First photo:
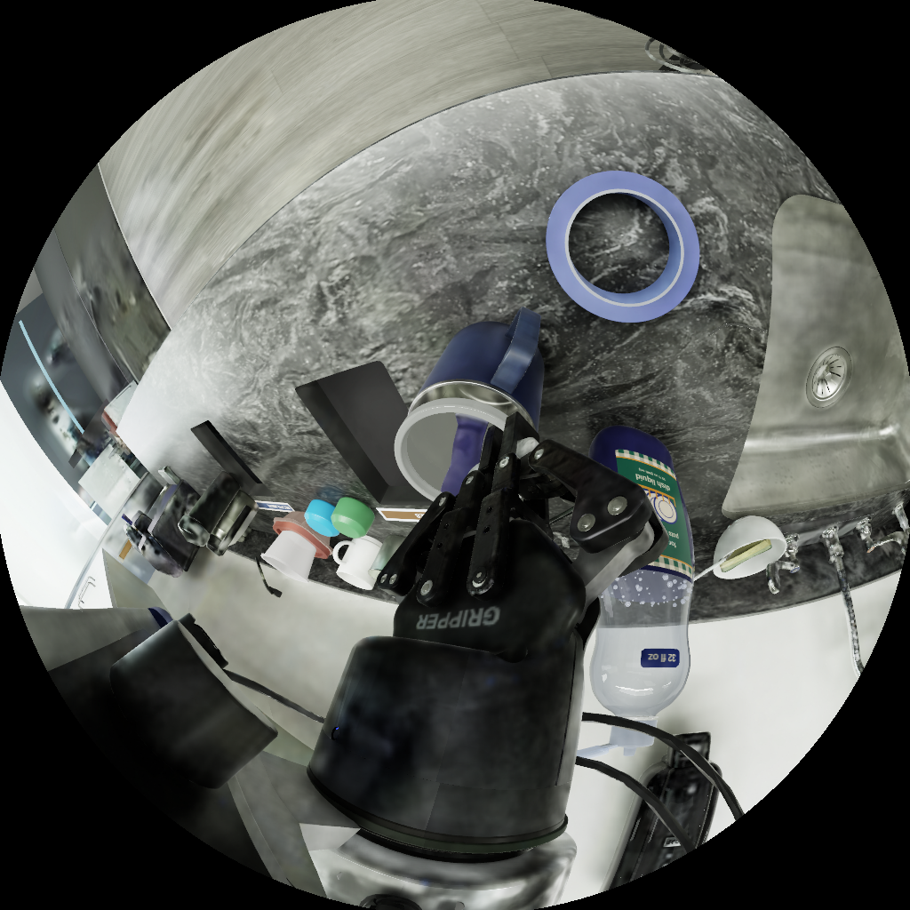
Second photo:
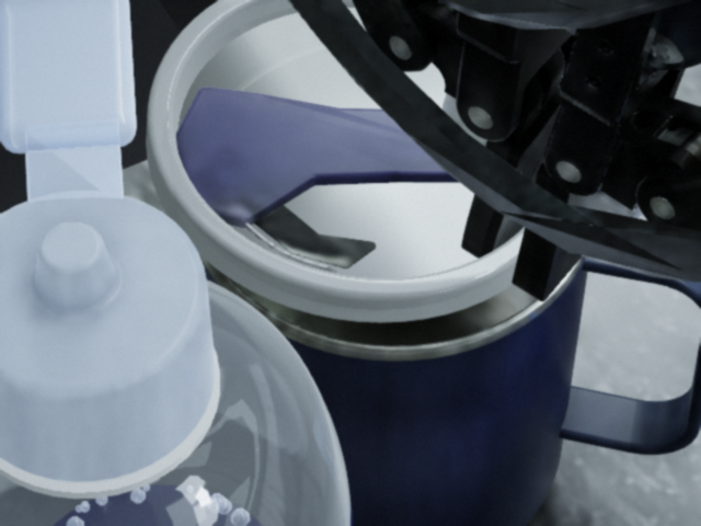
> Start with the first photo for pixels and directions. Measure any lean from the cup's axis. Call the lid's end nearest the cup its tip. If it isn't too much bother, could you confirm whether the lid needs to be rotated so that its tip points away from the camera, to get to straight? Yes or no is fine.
No
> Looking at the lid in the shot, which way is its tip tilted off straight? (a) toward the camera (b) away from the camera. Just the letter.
b
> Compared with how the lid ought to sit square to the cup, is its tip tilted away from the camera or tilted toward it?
Away from the camera
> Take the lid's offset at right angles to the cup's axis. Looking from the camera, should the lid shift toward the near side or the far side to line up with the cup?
Near side
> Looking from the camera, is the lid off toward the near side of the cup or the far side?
Far side
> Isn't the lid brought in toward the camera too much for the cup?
No
